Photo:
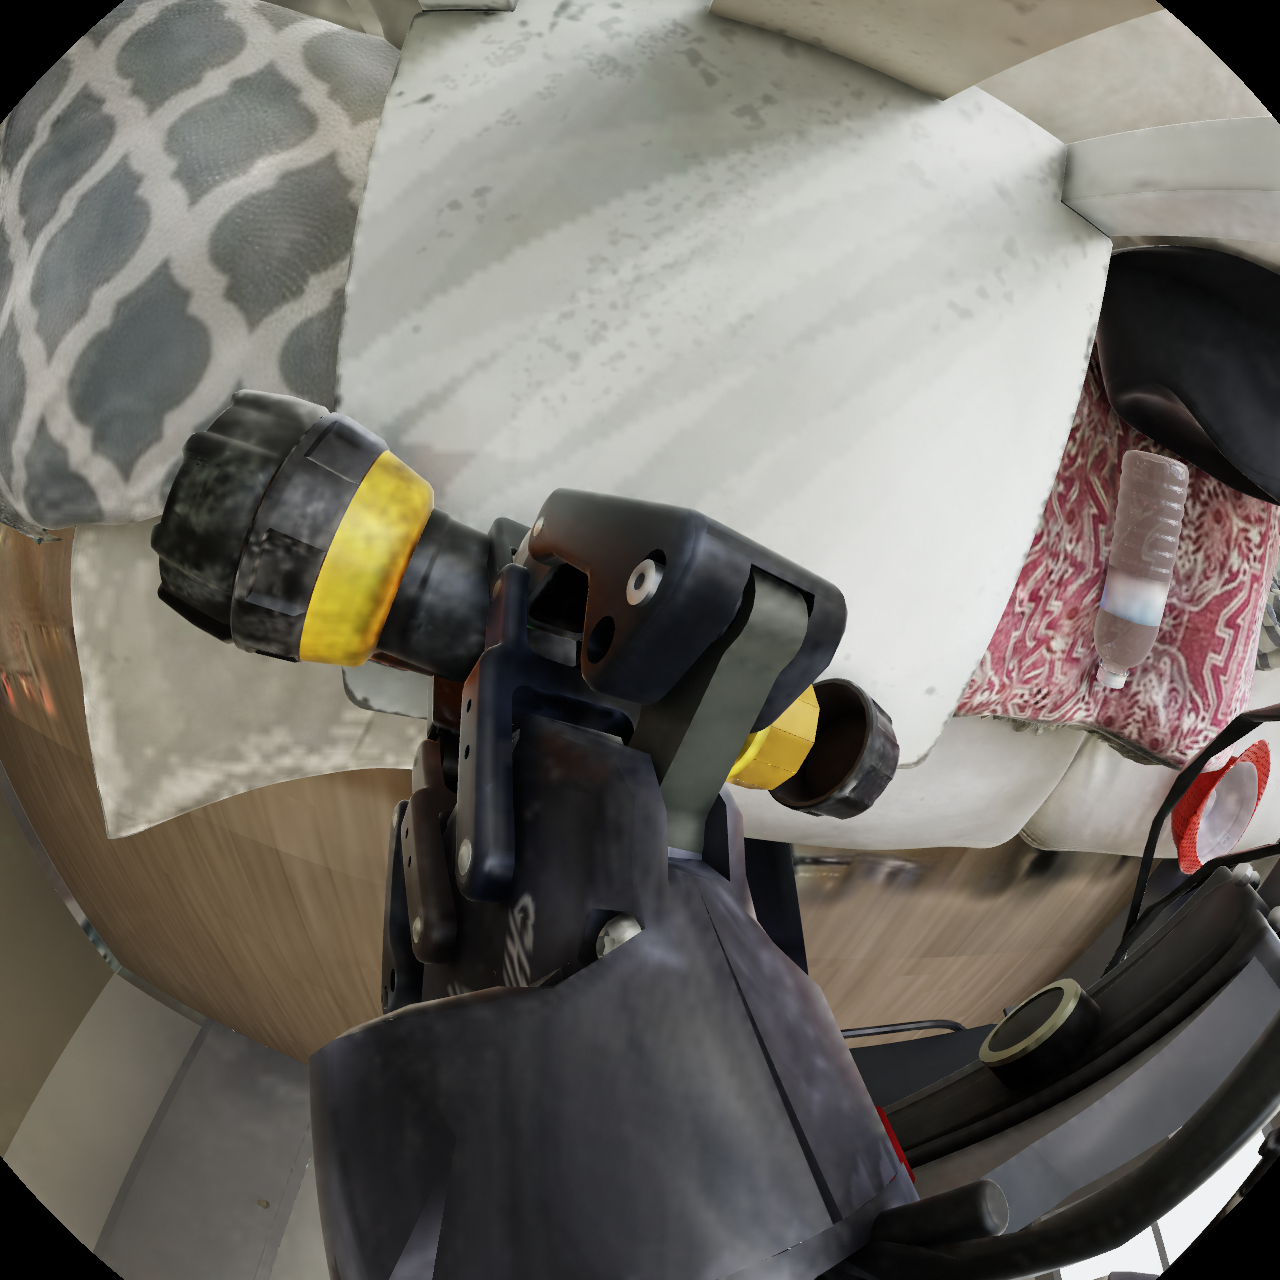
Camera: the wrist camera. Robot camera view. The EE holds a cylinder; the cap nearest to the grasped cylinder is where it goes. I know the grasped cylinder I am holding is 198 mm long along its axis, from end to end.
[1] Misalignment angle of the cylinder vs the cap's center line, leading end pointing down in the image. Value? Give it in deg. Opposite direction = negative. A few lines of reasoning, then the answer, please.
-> Leading end at [772, 729]
50 mm back along its center line: [659, 685]
If it were straight, that would be at [667, 667]
The difference has a component of 19.2 px down in the image
At about 3.13 px/mm, that's 19.2 / 3.13 = 6.1 mm
Its back end leans asin(6.1 / 50) = 7° that way, so its leading end points up in the image
So: -7

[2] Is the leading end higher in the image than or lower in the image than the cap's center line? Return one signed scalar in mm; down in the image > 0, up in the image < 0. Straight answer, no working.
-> +4.3

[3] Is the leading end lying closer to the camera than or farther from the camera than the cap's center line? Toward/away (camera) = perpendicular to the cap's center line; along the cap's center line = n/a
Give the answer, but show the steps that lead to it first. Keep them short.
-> Leading end at [772, 729], cap at [813, 740]
Gap along the axis ≈ 13.6 mm
Pushed straight in, it lands at [795, 743]
Its miss has a component of 13.6 px farther from the camera
Scale that way ≈ 1.79 px/mm
Offset = 13.6 / 1.79 = 7.6 mm
So: farther

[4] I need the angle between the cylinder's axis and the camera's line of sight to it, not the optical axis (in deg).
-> 50°
